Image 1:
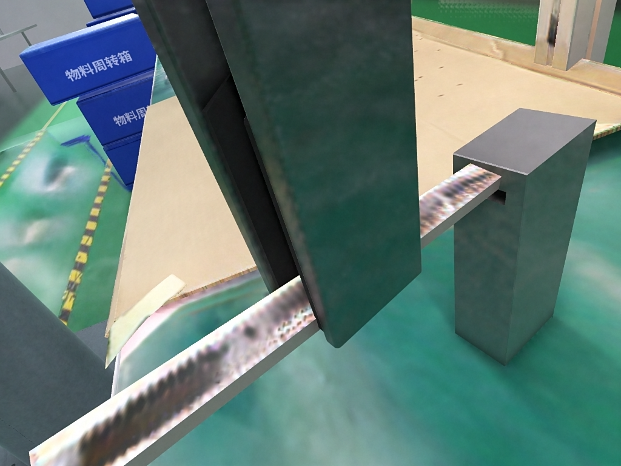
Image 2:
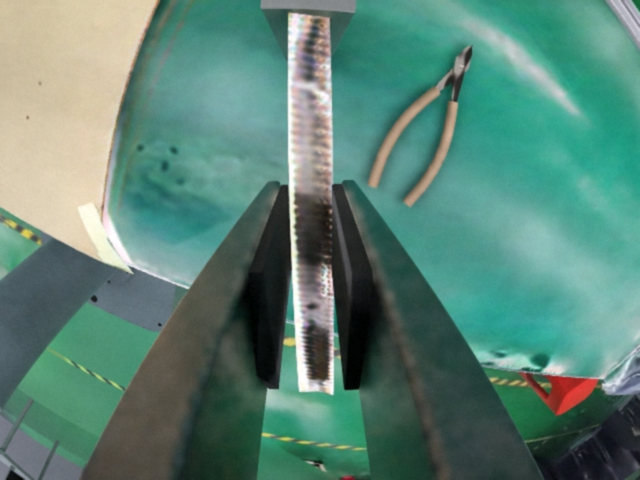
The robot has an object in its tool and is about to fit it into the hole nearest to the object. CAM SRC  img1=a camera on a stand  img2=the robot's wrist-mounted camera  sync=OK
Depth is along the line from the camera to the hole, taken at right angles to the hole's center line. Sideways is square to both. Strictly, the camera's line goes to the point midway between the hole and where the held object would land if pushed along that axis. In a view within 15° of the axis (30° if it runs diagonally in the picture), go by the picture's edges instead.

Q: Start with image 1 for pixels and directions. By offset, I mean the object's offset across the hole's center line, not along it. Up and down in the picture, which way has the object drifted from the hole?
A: Up

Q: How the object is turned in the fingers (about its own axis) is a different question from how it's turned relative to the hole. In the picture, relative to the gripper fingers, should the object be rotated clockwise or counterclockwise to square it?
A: It should be rotated counterclockwise.

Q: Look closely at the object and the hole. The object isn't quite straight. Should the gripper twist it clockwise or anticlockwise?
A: anticlockwise

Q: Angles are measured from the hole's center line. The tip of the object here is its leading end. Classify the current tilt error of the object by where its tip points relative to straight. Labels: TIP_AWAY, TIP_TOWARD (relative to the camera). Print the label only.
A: TIP_AWAY

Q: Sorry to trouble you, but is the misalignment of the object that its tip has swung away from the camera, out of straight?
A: Yes

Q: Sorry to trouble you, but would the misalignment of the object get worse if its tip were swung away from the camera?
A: Yes

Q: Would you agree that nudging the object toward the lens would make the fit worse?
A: Yes

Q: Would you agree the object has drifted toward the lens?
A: Yes
